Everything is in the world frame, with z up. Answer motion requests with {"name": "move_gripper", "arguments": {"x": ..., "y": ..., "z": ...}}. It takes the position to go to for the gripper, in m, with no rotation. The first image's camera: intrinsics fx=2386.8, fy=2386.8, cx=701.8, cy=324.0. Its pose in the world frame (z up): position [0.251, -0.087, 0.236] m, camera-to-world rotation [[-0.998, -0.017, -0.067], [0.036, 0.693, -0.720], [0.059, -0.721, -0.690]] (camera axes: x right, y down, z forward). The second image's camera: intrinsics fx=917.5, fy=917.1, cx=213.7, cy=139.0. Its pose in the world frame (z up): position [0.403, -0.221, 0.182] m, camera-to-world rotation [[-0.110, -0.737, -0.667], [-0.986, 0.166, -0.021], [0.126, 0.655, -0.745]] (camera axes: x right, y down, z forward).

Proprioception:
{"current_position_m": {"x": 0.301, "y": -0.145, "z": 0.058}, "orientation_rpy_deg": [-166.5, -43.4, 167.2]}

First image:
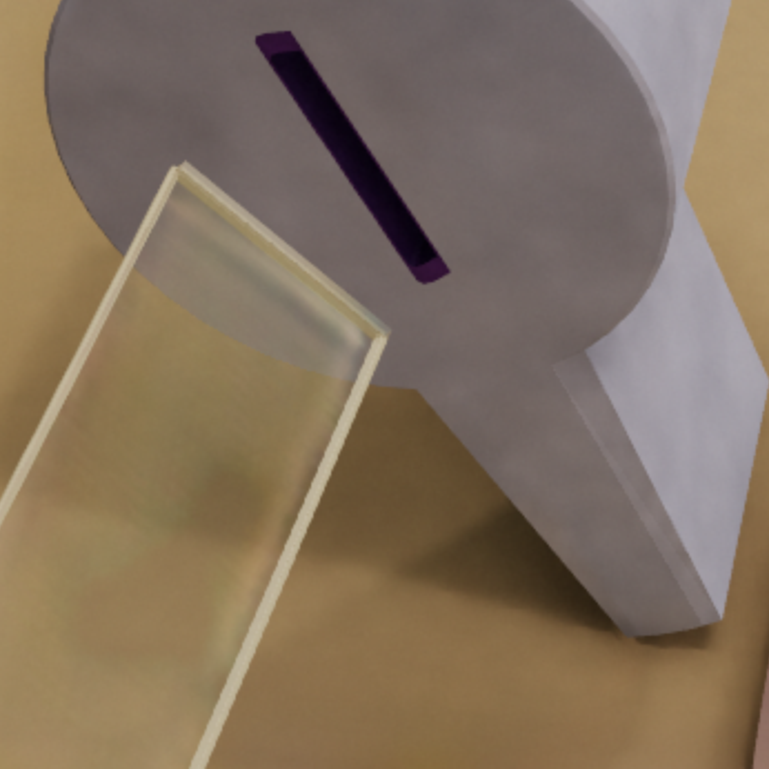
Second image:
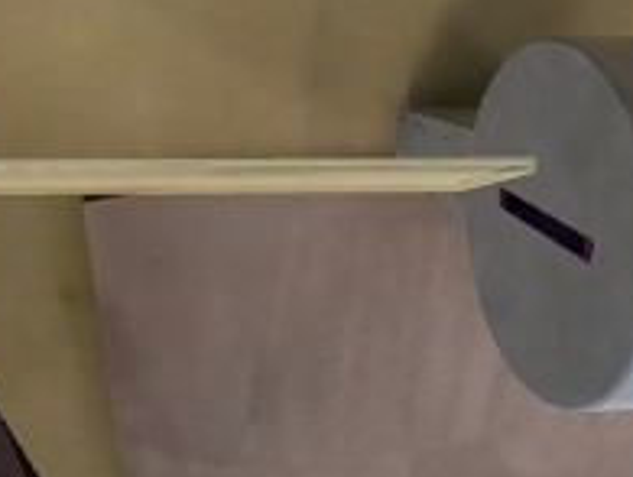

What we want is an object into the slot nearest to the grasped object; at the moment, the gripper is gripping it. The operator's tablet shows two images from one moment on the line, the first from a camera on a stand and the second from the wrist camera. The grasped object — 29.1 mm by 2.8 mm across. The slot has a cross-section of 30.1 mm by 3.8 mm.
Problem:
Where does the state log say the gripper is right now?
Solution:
{"x": 0.301, "y": -0.145, "z": 0.058}
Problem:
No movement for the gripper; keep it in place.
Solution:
{"name": "move_gripper", "arguments": {"x": 0.301, "y": -0.145, "z": 0.058}}
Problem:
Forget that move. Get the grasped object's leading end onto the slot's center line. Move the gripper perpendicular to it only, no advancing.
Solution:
{"name": "move_gripper", "arguments": {"x": 0.295, "y": -0.144, "z": 0.065}}
